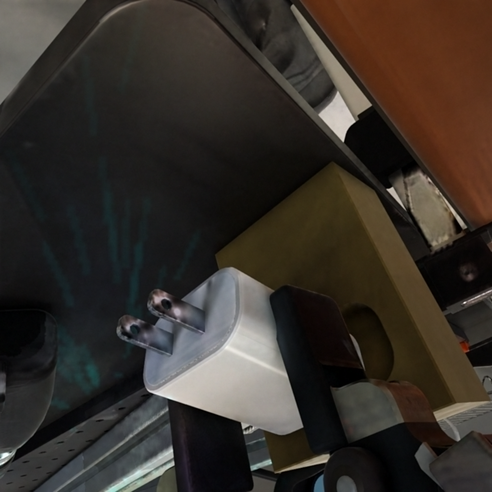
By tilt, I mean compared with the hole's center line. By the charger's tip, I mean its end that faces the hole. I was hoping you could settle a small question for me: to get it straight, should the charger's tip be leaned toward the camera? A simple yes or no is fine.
No

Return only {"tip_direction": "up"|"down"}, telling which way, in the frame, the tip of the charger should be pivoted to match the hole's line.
{"tip_direction": "up"}

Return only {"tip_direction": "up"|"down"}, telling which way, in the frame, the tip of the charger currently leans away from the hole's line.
{"tip_direction": "down"}

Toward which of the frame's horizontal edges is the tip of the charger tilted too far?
Toward the bottom edge

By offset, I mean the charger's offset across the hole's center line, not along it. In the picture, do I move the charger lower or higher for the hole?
Move it higher in the picture.

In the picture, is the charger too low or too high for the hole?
It's too low in the picture.

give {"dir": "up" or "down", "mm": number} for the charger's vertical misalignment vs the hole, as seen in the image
{"dir": "down", "mm": 7.7}

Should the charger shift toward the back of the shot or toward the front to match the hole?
Toward the back

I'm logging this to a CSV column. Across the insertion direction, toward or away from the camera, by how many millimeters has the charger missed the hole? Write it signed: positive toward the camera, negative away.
0.8
